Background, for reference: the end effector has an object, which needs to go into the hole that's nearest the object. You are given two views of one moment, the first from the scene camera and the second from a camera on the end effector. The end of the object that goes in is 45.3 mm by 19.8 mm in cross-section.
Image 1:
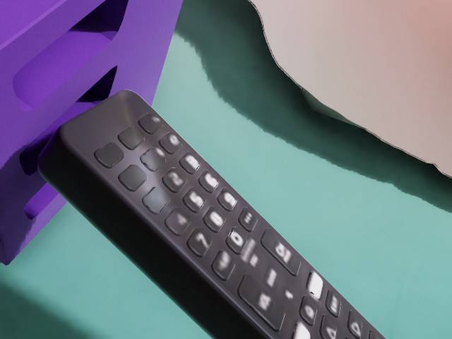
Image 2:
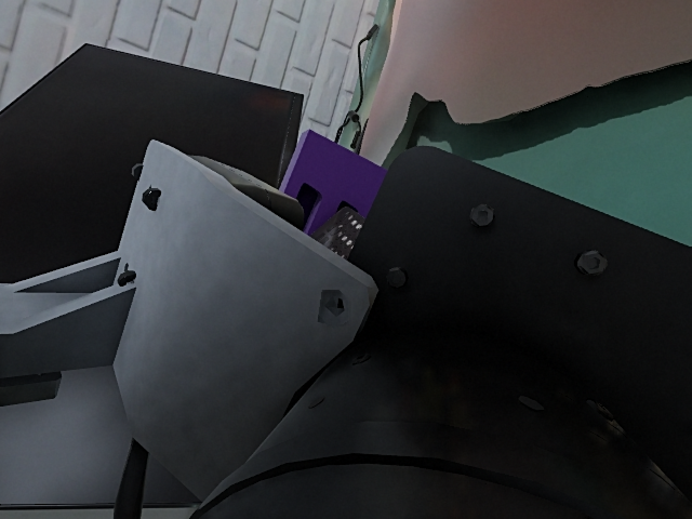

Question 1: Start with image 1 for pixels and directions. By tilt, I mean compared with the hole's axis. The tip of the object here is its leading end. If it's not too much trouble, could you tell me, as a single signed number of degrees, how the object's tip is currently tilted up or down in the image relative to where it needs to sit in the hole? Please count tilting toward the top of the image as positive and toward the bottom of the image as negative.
+9°

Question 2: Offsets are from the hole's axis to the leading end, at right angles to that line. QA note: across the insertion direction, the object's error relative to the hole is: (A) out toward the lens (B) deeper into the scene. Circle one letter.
A

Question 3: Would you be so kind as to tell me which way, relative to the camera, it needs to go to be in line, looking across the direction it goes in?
Away from the camera

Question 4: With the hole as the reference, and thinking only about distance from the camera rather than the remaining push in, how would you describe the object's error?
Closer to the camera than the target

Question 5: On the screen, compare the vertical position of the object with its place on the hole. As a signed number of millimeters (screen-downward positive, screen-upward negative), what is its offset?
-1.8 mm

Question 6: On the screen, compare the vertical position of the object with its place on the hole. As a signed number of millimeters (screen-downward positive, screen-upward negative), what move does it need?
+1.8 mm

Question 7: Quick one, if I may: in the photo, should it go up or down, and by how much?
Down, 1.8 mm

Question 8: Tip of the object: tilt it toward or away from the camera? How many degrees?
Away, 8°

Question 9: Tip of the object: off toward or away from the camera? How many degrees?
Toward, 8°

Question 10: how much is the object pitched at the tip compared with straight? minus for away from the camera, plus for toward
+8°
